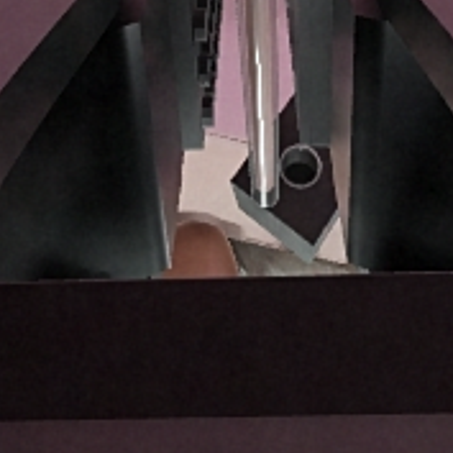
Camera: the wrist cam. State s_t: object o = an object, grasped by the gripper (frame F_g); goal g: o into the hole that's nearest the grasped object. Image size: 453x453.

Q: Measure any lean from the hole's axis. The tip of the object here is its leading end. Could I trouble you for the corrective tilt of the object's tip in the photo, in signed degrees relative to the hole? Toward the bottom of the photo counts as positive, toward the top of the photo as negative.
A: -18°
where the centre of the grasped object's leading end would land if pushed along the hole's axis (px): (265, 198)
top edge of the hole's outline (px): (299, 147)
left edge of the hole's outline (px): (281, 166)
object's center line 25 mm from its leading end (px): (262, 140)

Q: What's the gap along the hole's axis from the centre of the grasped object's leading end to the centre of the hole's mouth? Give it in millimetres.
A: Can't tell exactly when looking along the axis: probably 0 to 6 mm. A look from the side would settle it.
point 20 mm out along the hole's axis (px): (301, 144)
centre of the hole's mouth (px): (299, 165)
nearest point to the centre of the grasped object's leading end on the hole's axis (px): (300, 163)

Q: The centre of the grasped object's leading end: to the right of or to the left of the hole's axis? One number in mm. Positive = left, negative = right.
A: 9.2

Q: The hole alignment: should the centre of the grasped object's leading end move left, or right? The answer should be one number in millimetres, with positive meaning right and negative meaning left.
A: 9.2

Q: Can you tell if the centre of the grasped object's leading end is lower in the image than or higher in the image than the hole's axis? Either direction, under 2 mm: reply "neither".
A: lower

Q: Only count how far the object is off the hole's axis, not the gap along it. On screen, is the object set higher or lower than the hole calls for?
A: lower
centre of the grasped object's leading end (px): (265, 196)
